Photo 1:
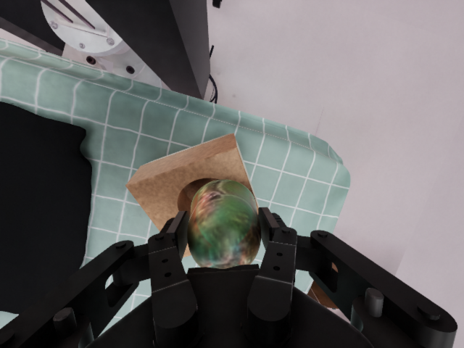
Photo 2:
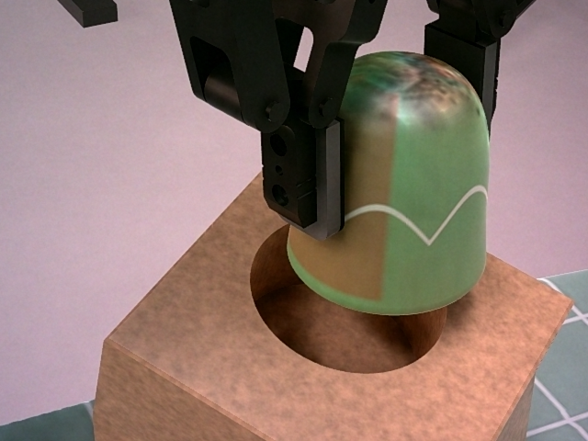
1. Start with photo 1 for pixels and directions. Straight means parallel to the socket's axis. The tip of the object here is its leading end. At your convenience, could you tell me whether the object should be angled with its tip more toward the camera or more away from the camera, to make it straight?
Toward

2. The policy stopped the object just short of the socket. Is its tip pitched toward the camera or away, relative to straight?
Its tip is pitched away from the camera.

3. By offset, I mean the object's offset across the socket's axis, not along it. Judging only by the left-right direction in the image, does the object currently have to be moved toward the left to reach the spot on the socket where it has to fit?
Yes

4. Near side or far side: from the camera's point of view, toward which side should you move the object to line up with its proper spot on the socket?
Far side
